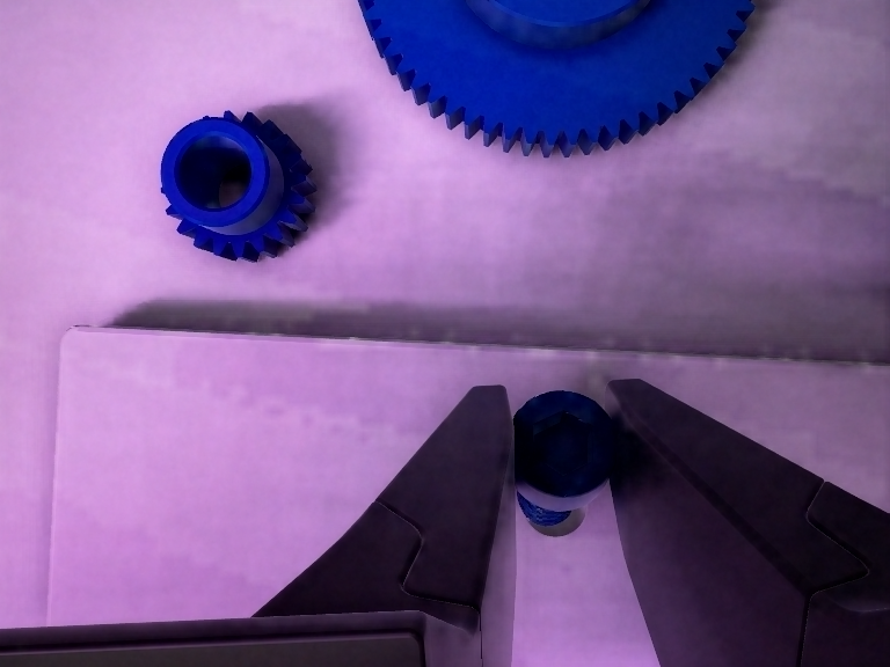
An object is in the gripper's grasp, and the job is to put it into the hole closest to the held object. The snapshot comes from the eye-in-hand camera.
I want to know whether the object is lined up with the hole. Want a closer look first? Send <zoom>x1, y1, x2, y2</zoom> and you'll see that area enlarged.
<zoom>400, 400, 650, 650</zoom>
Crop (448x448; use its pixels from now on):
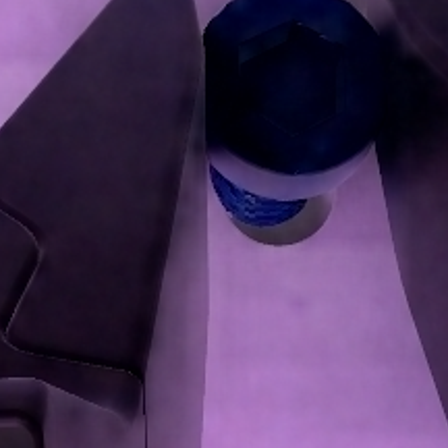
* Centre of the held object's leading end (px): [261, 174]
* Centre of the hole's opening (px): [278, 189]
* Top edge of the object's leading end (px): [260, 123]
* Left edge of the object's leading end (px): [208, 174]
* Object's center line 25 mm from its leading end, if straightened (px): [291, 242]
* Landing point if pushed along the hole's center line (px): [258, 167]

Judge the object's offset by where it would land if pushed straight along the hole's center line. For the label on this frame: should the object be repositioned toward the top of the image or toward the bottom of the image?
Bottom

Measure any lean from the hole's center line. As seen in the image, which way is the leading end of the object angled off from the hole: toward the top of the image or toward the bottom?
bottom

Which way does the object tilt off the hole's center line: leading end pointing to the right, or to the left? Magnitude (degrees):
Right, 0.5°
